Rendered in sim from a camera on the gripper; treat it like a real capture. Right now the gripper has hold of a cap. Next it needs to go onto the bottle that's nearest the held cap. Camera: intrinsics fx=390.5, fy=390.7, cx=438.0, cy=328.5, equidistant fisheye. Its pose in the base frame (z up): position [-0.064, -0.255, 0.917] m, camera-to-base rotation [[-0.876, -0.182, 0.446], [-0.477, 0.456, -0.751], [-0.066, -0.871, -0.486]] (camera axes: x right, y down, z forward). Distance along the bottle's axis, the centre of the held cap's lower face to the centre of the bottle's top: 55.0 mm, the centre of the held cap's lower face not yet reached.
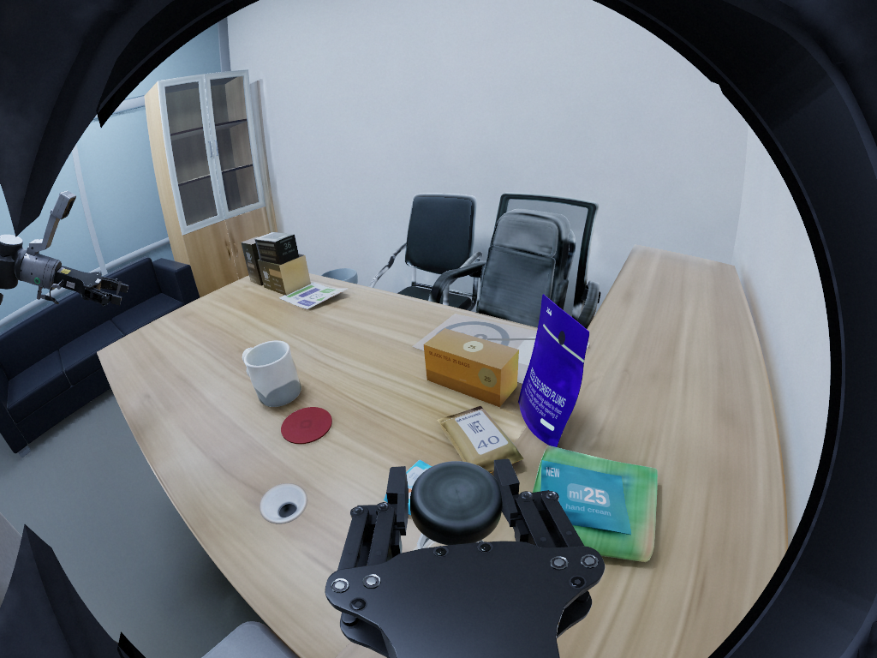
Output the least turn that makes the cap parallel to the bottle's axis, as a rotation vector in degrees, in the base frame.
[-3, 3, 0]
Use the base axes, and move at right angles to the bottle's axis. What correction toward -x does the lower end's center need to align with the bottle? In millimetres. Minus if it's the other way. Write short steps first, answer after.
Move to the right ≈ -5.8 mm, along [-0.85, -0.52, 0.00]
Move further from the camera ≈ 11.8 mm, along [0.52, -0.85, 0.00]
x: -5.8 × -0.85 + 11.8 × 0.52 = 11.1 mm
=> -11.1
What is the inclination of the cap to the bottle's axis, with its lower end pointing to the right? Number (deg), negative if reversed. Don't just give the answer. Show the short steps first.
Lower end at (456, 508)
10 mm back along its center line: (456, 495)
If it were straight, that would be at (455, 495)
The difference has a component of 1.7 px to the right
At about 2.29 px/mm, that's 1.7 / 2.29 = 0.7 mm
Its upper end leans asin(0.7 / 10) = 4° that way, so its lower end points to the left
=> -4
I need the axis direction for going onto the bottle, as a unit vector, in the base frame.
[0.00, 0.00, -1.00]
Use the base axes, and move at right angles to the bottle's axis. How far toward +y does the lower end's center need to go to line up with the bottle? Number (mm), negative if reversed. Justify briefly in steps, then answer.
Move to the right ≈ -5.8 mm, along [-0.85, -0.52, 0.00]
Move further from the camera ≈ 11.8 mm, along [0.52, -0.85, 0.00]
y: -5.8 × -0.52 + 11.8 × -0.85 = -7.0 mm
=> -7.0
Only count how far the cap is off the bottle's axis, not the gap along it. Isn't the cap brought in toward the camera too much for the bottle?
Yes
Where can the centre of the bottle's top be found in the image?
(447, 544)
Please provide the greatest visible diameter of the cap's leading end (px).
91
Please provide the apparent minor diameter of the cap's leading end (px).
72
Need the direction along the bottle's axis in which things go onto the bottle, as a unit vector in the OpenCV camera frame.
[0.07, 0.87, 0.49]
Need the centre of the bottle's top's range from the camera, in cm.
23.7 cm
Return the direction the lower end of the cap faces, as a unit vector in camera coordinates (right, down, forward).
[-0.01, 0.88, 0.48]
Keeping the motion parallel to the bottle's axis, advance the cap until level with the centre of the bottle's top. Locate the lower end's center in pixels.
(459, 560)
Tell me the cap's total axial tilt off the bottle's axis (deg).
4
